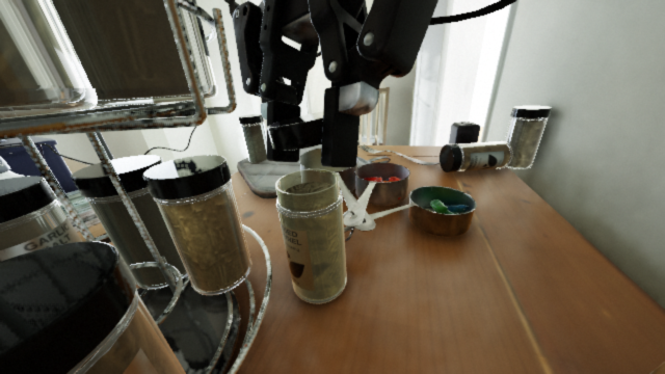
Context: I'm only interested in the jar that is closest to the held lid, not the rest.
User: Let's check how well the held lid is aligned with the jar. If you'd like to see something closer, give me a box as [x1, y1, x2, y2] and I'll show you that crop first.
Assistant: [250, 90, 380, 220]
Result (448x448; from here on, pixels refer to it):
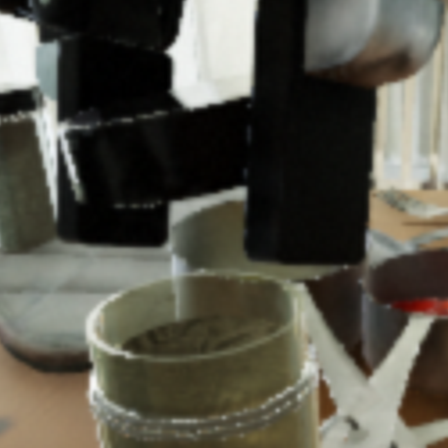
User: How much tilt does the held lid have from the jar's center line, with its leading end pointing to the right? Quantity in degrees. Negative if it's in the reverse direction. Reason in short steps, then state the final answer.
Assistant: Leading end at x=207, y=167
10 mm back along its center line: x=193, y=108
If it were straight, that would be at x=200, y=108
The difference has a component of 7.1 px to the left
At about 6.01 px/mm, that's 7.1 / 6.01 = 1.2 mm
Its top leans asin(1.2 / 10) = 7° that way, so its leading end points to the right
Answer: 7
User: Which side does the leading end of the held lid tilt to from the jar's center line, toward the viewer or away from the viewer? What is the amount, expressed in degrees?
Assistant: Toward, 3°
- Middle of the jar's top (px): x=196, y=310
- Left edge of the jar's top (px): x=85, y=323
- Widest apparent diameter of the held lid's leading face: 264 px
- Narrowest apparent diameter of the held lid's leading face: 48 px
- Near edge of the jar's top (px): x=200, y=359
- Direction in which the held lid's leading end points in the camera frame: [0.19, 0.90, 0.39]
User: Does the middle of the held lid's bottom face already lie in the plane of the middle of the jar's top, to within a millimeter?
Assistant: No
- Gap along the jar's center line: 25.7 mm
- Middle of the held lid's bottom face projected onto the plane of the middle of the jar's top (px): x=222, y=304
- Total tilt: 7°
